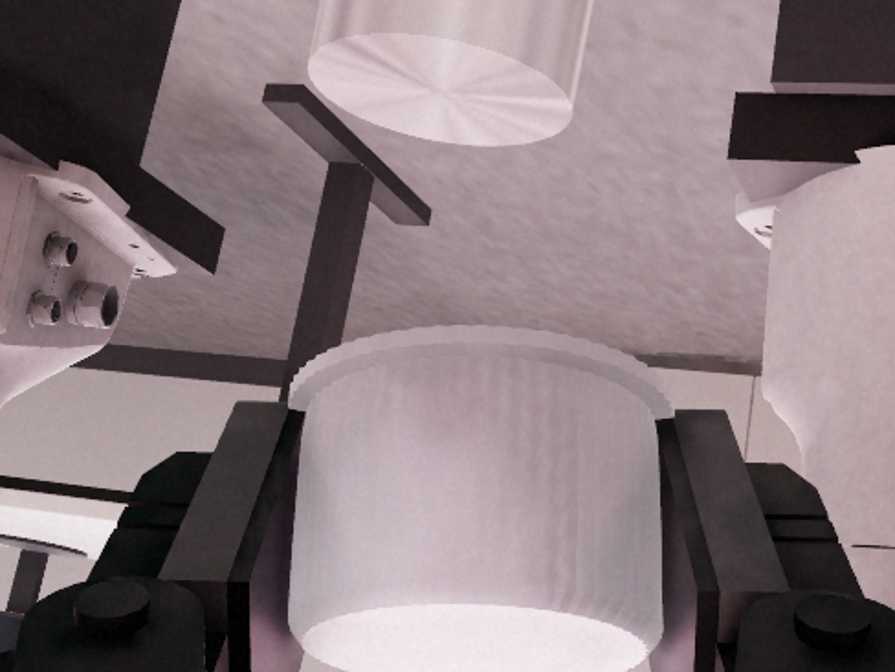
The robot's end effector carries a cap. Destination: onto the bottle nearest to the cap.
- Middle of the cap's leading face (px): (481, 403)
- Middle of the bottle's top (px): (439, 95)
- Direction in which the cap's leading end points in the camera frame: [0.03, -0.87, 0.50]
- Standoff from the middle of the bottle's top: 29 mm
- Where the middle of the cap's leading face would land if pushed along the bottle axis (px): (531, 108)
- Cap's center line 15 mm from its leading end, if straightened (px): (452, 570)

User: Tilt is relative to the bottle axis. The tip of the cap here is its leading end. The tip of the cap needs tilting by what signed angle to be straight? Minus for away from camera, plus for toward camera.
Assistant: +11°

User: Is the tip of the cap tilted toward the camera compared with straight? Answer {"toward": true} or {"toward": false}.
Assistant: {"toward": false}

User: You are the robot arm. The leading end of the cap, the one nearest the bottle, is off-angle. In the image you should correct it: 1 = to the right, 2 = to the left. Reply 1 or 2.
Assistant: 1

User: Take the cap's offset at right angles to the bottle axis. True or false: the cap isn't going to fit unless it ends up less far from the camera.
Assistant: False

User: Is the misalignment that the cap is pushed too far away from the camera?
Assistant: No

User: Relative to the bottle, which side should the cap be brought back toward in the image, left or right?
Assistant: Left

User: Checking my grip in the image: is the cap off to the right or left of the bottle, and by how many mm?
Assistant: Right, 9 mm
